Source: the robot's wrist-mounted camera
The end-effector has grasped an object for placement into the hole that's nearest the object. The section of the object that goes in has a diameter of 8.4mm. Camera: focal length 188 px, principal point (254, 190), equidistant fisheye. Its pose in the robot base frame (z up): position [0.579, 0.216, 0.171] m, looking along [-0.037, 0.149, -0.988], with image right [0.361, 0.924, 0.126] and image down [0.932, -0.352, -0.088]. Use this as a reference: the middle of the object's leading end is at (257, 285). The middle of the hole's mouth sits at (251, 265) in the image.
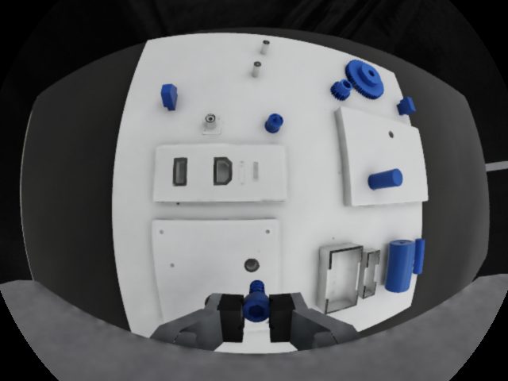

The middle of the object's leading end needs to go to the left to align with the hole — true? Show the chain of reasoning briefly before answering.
Leading end at (257, 285), hole at (251, 265)
Gap along the axis ≈ 52.6 mm
Pushed straight in, it lands at (248, 261)
Its miss has a component of 1.8 px to the left
Scale that way ≈ 1.18 px/mm
Offset = 1.8 / 1.18 = 1.5 mm
Final answer: no

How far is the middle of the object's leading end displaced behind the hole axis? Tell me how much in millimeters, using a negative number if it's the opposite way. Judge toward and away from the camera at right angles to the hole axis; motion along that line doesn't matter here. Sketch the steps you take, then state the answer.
Leading end at (257, 285), hole at (251, 265)
Gap along the axis ≈ 52.6 mm
Pushed straight in, it lands at (248, 261)
Its miss has a component of 5.2 px toward the viewer
Scale that way ≈ 1.1 px/mm
Offset = 5.2 / 1.1 = 4.7 mm
Final answer: -4.7

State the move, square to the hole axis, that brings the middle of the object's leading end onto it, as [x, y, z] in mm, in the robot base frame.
[4.8, 1.3, 0.0]

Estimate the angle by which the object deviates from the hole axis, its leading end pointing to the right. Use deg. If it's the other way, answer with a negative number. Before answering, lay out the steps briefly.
Leading end at (257, 285)
20 mm back along its center line: (256, 302)
If it were straight, that would be at (263, 301)
The difference has a component of 6.2 px to the left
At about 2.09 px/mm, that's 6.2 / 2.09 = 3.0 mm
Its tail end leans asin(3.0 / 20) = 9° that way, so its leading end points to the right
Final answer: 9

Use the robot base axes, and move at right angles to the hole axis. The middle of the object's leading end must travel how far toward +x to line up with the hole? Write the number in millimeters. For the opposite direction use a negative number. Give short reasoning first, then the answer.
Move to the right ≈ 1.5 mm, along [0.04, 1.00, 0.00]
Move away from the viewer ≈ 4.7 mm, along [1.00, -0.04, 0.00]
x: 1.5 × 0.04 + 4.7 × 1.0 = 4.8 mm
Final answer: 4.8

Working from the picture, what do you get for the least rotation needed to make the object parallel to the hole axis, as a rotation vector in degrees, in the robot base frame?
[-8, 3, 0]

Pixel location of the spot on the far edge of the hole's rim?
(253, 269)

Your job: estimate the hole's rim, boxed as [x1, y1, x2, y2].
[246, 260, 256, 270]

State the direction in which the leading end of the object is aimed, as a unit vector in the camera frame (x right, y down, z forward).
[0.03, 0.08, 1.00]

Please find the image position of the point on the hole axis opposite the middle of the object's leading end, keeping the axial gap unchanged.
(262, 291)
